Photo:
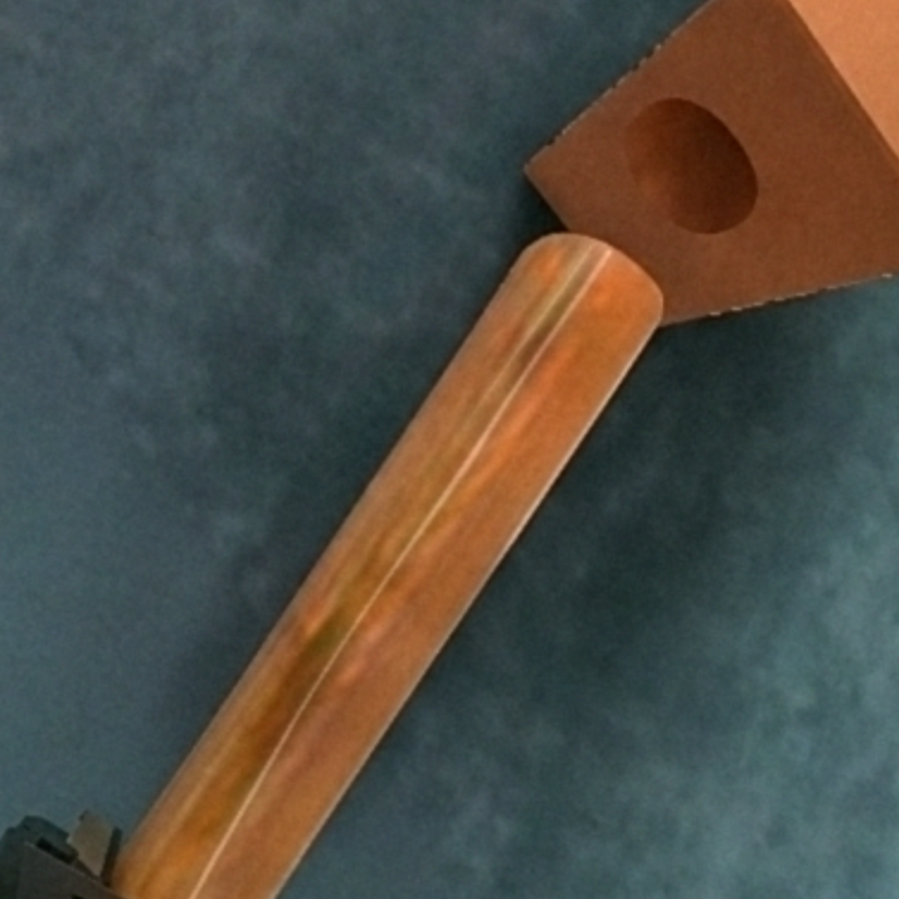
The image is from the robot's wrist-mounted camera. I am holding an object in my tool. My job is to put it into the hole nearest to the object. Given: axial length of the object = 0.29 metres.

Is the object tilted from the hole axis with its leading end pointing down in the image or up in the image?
up
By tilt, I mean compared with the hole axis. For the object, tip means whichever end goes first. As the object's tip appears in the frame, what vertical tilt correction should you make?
Tip tilted down
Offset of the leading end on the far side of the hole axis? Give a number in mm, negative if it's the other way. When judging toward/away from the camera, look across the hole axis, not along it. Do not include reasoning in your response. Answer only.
-4.8
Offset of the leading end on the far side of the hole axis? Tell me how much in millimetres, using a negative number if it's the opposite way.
-4.8
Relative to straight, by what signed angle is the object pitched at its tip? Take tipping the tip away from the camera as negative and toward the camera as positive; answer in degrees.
-2.7°
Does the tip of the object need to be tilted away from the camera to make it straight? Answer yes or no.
no
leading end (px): (593, 279)
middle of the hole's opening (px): (686, 170)
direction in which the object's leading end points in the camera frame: [0.55, -0.83, 0.07]
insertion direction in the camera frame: [0.75, -0.66, 0.04]
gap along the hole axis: 23.6 mm
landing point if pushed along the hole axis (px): (712, 175)
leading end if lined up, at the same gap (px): (570, 271)
